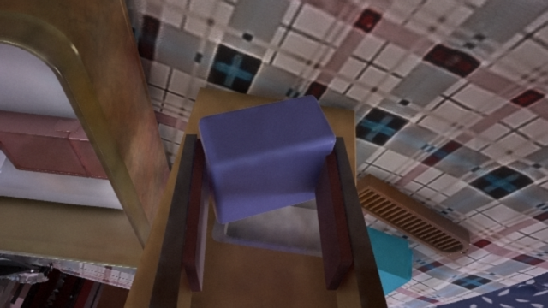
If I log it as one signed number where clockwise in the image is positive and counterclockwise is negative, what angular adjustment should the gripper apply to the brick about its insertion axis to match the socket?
26°

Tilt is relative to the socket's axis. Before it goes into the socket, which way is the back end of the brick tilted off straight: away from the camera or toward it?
The back end is tilted 3° toward the camera.

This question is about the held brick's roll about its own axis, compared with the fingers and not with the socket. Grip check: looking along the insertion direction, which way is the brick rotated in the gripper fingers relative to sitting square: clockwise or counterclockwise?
Counterclockwise

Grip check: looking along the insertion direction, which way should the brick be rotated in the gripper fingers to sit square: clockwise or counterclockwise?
Clockwise

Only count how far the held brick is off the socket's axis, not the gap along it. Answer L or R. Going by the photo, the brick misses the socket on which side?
L

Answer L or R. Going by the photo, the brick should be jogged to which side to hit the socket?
R
